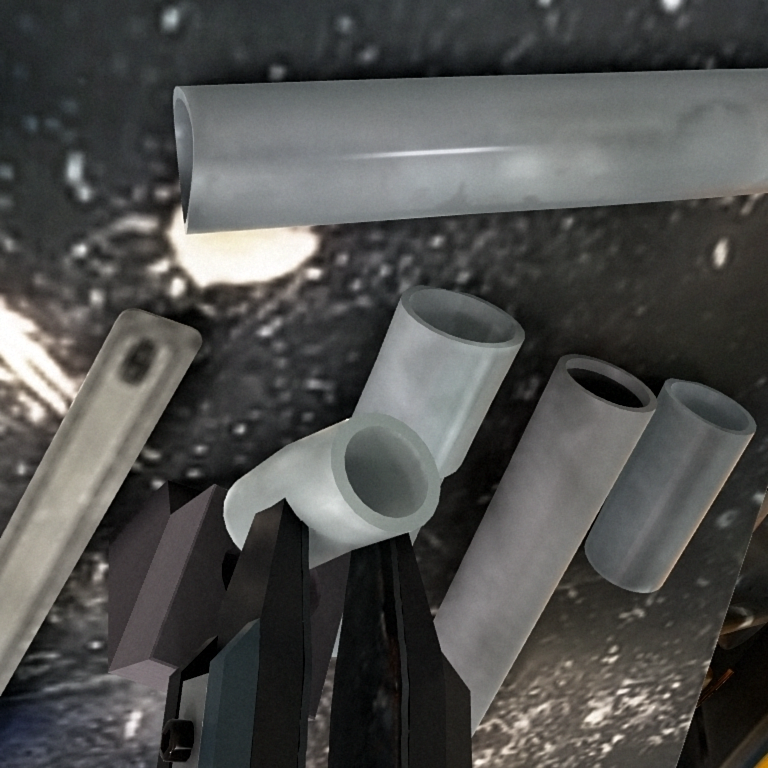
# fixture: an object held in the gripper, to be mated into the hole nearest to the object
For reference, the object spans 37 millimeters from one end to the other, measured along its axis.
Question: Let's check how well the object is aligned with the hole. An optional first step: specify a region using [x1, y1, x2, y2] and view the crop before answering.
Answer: [20, 318, 470, 768]
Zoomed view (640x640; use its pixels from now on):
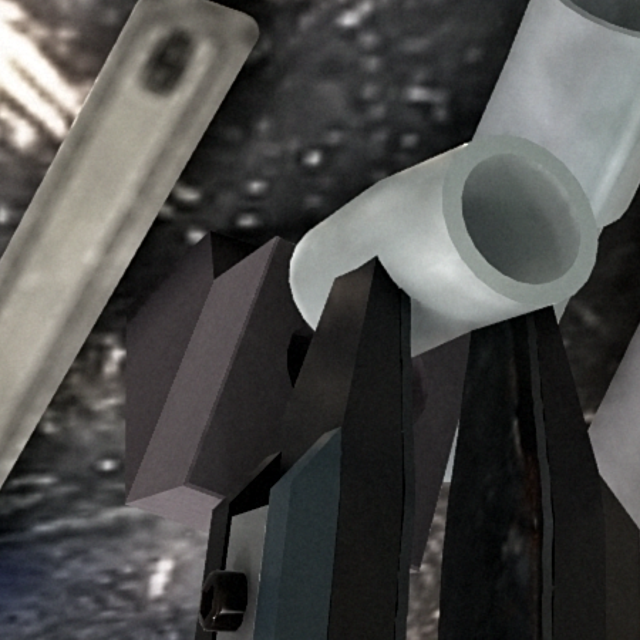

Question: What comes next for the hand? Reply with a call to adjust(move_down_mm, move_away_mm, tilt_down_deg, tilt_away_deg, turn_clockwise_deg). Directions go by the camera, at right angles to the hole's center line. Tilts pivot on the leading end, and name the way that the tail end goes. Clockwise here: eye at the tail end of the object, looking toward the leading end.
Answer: adjust(9.6, 9.4, -1, 1, 0)
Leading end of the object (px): (368, 289)
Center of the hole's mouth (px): (359, 371)
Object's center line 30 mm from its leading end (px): (490, 233)
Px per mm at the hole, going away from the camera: 6.2
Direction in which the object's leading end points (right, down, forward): [-0.52, 0.33, 0.79]
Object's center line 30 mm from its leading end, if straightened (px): (490, 225)
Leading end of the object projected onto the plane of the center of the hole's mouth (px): (279, 336)
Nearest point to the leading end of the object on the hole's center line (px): (458, 331)
